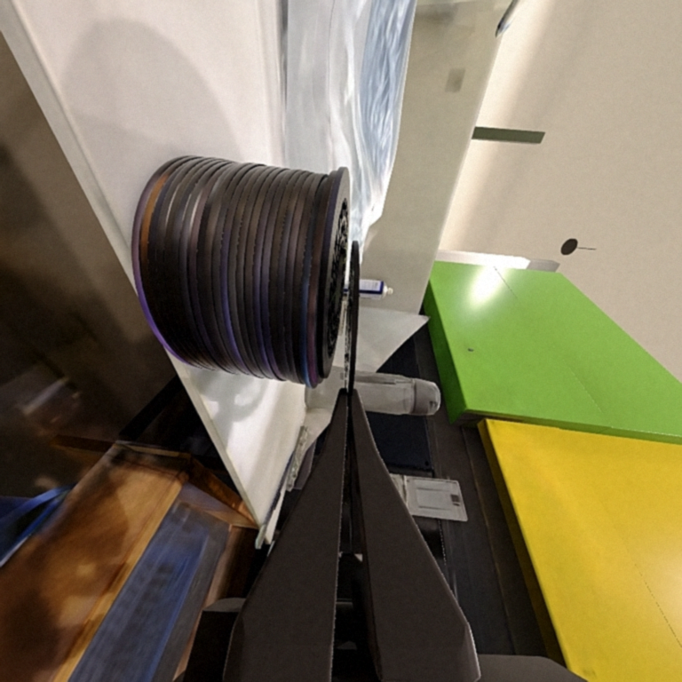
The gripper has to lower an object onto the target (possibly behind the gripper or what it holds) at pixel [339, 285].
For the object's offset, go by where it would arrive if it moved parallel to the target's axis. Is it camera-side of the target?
No.

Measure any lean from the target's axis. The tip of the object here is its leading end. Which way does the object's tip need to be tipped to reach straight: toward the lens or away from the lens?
Away from the lens, by 3°.

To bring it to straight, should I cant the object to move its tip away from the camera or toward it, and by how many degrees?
Tip away from the camera, 3°

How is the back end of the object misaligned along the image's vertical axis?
Tilted up

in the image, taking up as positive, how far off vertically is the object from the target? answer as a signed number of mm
-23.8 mm
